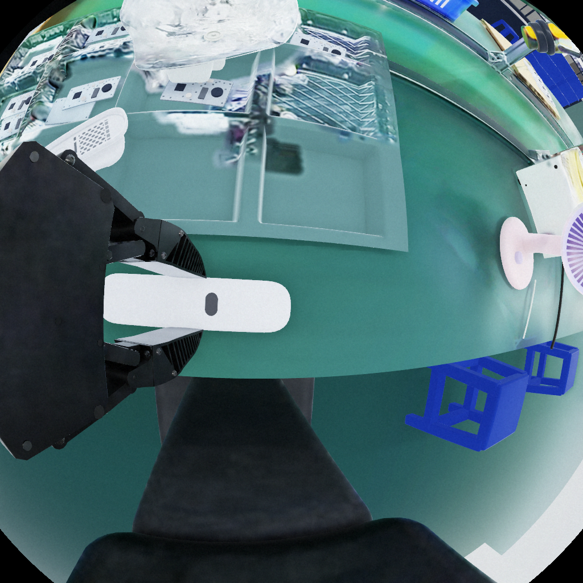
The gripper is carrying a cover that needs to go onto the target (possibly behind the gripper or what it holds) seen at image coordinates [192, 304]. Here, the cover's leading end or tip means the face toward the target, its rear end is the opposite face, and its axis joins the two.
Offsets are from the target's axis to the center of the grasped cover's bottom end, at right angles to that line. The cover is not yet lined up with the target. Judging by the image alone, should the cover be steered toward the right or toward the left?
Toward the right

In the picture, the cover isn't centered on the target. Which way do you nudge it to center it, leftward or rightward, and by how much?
Rightward, 2.4 mm

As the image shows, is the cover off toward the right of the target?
No

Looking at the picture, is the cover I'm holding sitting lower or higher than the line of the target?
higher
